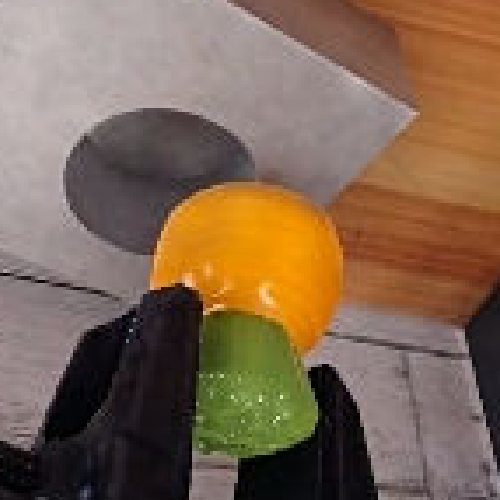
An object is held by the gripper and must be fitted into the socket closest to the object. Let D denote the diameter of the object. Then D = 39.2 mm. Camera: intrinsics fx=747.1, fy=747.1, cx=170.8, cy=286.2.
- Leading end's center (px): (249, 235)
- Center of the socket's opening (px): (160, 189)
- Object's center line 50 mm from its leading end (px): (230, 445)
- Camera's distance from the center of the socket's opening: 17.0 cm
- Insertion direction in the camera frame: [0.06, -0.74, 0.67]
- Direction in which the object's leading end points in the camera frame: [0.13, -0.80, 0.59]
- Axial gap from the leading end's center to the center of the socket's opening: 0.95 cm
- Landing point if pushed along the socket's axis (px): (248, 206)

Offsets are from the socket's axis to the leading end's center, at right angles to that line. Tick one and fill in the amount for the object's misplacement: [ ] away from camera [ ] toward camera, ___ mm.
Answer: Away from camera, 4.1 mm

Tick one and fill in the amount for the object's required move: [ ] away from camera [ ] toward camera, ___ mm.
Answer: Toward camera, 4.1 mm

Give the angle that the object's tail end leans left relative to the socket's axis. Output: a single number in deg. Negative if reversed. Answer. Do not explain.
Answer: +4

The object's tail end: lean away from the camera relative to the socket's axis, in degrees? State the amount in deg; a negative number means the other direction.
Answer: +5

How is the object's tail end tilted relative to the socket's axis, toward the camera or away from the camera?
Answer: Away
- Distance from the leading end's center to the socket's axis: 2.06 cm
